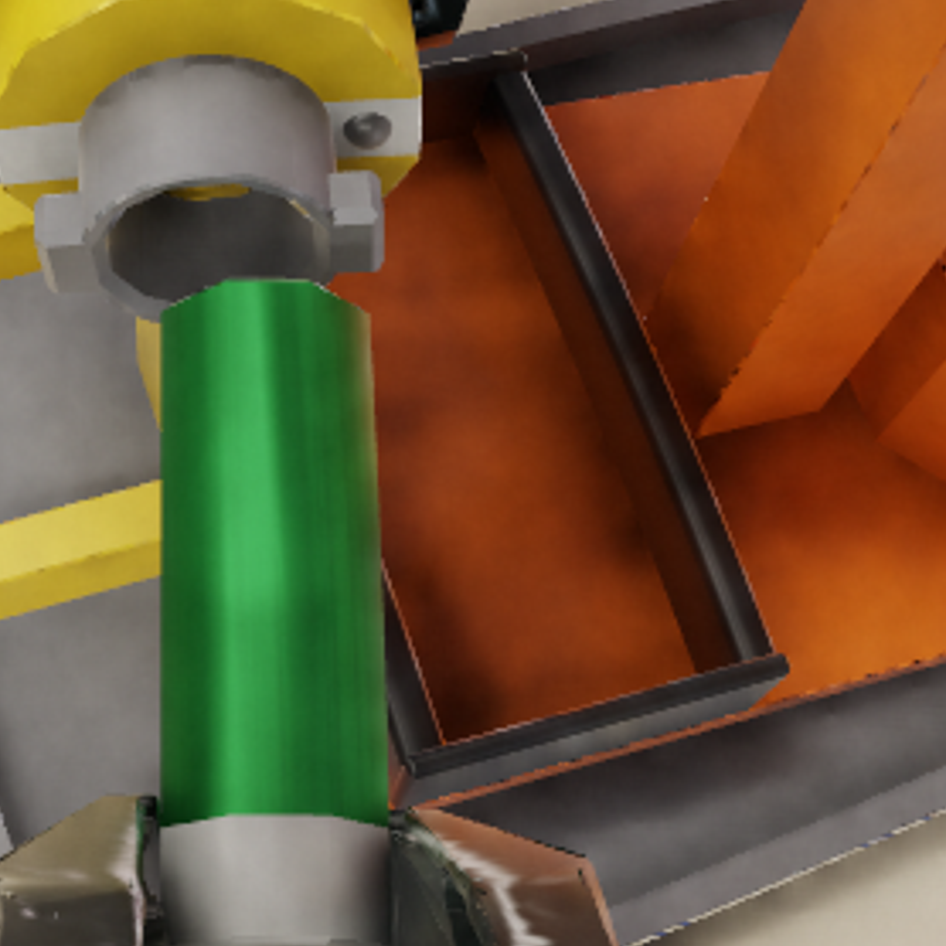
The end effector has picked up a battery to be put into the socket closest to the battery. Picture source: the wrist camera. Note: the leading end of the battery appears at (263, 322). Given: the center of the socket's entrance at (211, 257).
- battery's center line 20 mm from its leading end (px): (269, 594)
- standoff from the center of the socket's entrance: 10.7 mm
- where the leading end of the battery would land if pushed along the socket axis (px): (254, 202)
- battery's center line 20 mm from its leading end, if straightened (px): (278, 581)
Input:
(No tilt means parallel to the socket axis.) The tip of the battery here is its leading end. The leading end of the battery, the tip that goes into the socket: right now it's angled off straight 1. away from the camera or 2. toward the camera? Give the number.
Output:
2
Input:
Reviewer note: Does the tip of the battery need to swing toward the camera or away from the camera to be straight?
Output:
The tip needs to swing 6° away from the camera.
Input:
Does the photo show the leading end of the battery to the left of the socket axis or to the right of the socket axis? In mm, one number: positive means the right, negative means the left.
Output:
+3.4
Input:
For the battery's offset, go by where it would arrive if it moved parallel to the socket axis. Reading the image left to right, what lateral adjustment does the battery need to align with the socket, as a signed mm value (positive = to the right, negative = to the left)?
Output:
-3.4 mm
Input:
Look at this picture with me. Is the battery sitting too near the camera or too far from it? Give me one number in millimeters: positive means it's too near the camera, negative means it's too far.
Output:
+6.6 mm
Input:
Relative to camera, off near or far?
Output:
Near
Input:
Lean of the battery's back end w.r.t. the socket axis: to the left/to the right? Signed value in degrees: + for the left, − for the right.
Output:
+2
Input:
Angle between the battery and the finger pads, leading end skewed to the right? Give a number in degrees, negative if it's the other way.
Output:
0
